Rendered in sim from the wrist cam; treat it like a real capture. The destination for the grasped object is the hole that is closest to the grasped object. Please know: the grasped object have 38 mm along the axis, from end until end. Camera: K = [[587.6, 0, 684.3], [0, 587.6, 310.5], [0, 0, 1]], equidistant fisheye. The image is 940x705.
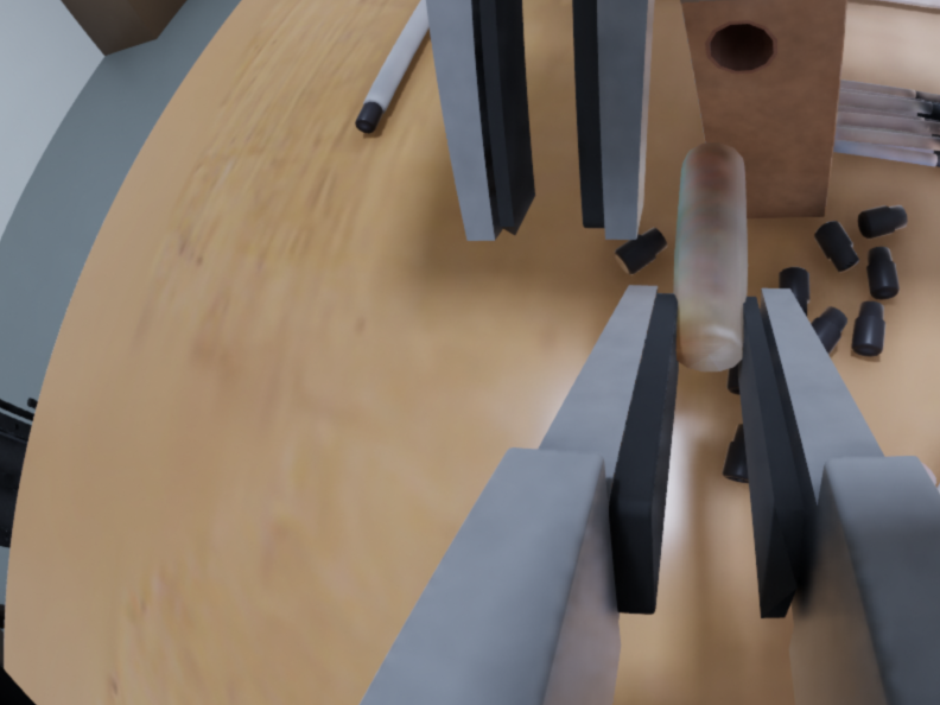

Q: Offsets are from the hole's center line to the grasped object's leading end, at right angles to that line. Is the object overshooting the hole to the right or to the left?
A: left
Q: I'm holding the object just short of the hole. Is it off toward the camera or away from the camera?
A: It's off away from the camera.
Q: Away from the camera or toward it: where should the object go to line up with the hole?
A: Toward it
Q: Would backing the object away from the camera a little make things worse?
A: Yes
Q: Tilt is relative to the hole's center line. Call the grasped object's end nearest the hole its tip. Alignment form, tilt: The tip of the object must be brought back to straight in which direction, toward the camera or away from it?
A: The tip must be brought back 12.0° toward the camera.
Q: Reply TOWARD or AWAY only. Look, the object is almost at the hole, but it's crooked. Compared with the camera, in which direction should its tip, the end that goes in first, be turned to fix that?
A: TOWARD
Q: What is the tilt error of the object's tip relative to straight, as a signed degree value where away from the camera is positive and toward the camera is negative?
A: +12.0°
